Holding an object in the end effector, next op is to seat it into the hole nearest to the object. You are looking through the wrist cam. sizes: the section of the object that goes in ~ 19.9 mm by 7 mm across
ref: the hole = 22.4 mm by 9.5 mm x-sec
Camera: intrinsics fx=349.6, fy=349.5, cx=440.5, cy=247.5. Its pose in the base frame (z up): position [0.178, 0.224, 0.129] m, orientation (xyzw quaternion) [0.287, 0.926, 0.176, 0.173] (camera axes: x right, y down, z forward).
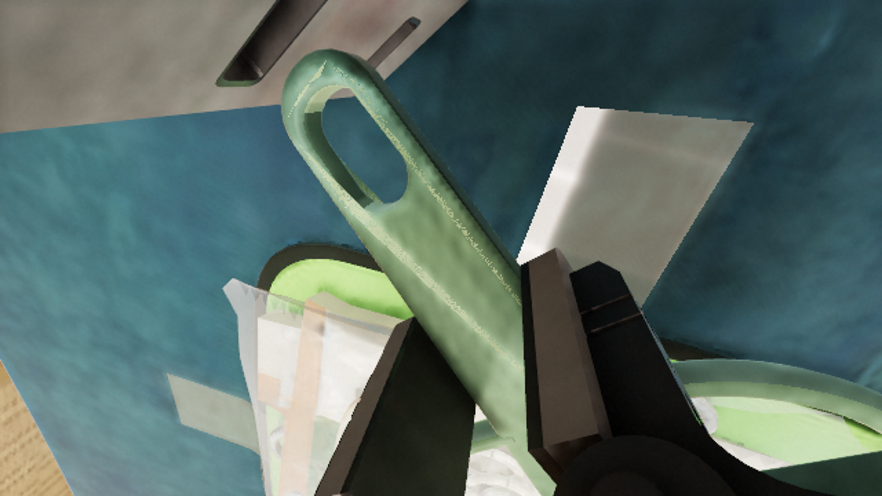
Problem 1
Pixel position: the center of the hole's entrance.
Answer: [277, 34]
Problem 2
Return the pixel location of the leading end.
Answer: [305, 63]
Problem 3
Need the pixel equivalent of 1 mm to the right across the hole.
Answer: 6.2
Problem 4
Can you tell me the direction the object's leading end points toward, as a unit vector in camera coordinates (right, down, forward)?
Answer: [-0.55, -0.81, -0.20]
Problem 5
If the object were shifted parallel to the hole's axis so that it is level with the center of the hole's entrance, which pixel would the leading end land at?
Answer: [280, 30]
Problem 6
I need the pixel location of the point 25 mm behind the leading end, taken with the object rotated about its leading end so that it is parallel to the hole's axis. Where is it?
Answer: [400, 187]
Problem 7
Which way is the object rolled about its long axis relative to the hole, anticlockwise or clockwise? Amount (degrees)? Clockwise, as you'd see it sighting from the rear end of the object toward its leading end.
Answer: 0°
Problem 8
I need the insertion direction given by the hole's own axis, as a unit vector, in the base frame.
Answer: [0.00, -1.00, 0.00]
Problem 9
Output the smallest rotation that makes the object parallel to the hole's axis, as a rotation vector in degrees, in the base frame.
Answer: [-3, 0, 2]
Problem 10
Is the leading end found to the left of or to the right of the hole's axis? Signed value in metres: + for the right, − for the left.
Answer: 0.0007
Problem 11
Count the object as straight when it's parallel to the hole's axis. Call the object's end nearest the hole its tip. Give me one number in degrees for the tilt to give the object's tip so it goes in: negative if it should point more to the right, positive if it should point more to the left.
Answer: +4°
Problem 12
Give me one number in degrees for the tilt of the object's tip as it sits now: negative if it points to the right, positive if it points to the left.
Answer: -4°
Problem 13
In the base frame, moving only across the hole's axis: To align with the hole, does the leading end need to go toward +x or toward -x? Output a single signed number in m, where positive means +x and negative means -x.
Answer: 0.0008
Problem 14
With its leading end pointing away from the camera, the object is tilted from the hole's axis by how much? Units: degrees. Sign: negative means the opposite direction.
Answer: 2
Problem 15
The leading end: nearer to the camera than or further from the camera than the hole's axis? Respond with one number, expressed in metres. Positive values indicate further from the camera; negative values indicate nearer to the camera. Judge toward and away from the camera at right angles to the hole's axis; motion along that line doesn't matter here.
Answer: -0.0004
